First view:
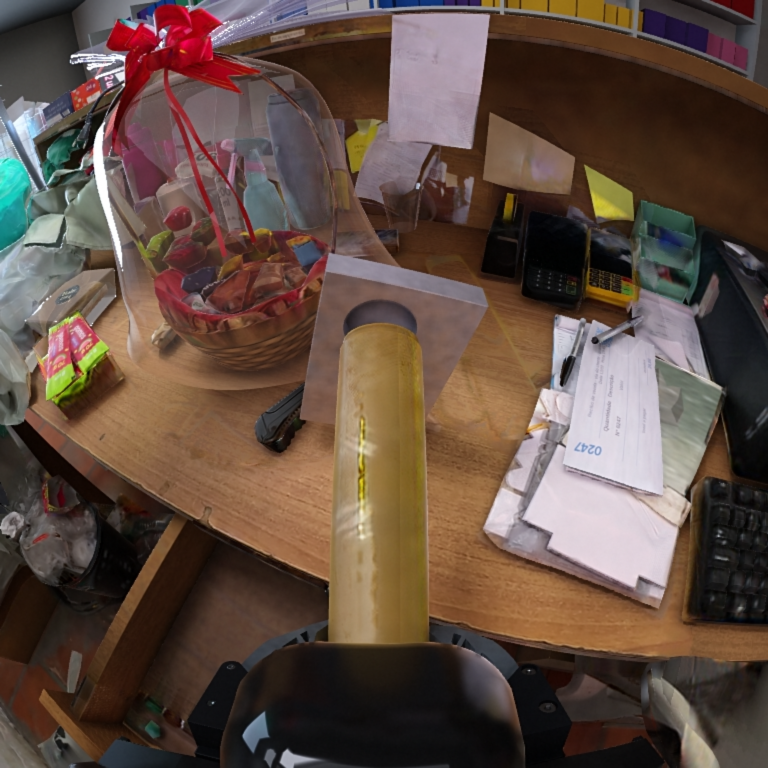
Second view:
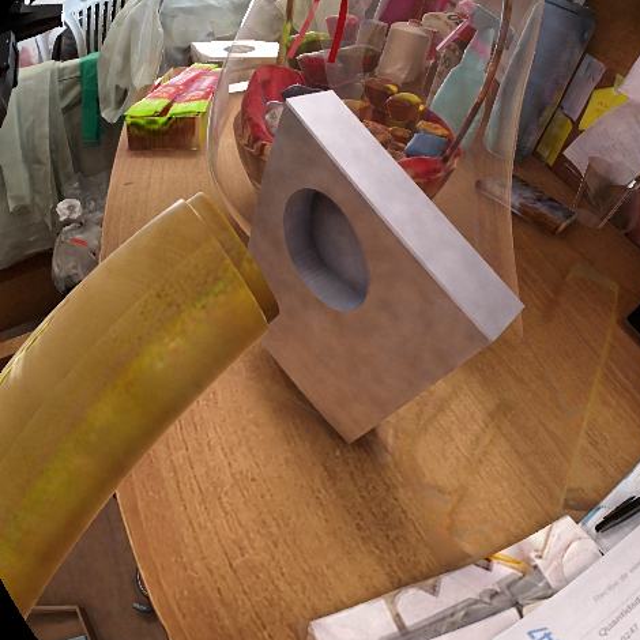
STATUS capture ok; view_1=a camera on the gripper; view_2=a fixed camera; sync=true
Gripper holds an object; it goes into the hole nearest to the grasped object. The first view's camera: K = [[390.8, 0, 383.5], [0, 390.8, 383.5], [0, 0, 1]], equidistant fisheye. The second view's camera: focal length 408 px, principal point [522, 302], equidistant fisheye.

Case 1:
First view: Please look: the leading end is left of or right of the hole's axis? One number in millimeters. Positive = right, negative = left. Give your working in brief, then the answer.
Leading end at [381, 344], hole at [380, 329]
Gap along the axis ≈ 35.1 mm
Pushed straight in, it lands at [380, 305]
Its miss has a component of 0.8 px right
Scale that way ≈ 1.63 px/mm
Offset = 0.8 / 1.63 = 0.5 mm
So: 0.5
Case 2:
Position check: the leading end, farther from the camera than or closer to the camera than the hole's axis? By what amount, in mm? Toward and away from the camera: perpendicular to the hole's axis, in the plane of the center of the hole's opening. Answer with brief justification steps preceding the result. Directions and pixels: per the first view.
The first view: leading end at [381, 344], hole at [380, 329]
The second view: leading end at [235, 256], hole at [321, 252]
Let g be the gap along the axis, d the offset away from the first view's camera, and s the offset to the right in the first view
s ≈ 0.5 mm
In the first view it looks 8.3 mm out along the axis: 0.65 g + 0.76 d = 8.3
In the second view it looks -11.0 mm across the axis (down is positive): 0.6 d + 0.8 s = -11.0
Solving: g = 35.0 mm, d = -19.0 mm
So: 19.0 mm closer
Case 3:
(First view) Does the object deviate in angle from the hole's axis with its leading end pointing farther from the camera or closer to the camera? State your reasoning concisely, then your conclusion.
If it were straight, the object would be seen about 43° from end-on
It's seen about 58° from end-on
Its rear end leans 58 - 43 = 15° farther from the camera, so its leading end points closer to the camera
So: closer
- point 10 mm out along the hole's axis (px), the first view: [380, 339]
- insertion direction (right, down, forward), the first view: [-0.01, -0.75, 0.66]
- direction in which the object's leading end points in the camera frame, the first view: [0.01, -0.90, 0.44]
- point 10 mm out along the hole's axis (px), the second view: [299, 265]
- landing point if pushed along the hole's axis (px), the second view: [329, 210]
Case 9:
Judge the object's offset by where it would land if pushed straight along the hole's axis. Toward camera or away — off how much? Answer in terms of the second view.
15.0 mm toward the camera.
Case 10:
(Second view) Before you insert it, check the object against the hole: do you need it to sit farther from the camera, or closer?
Farther
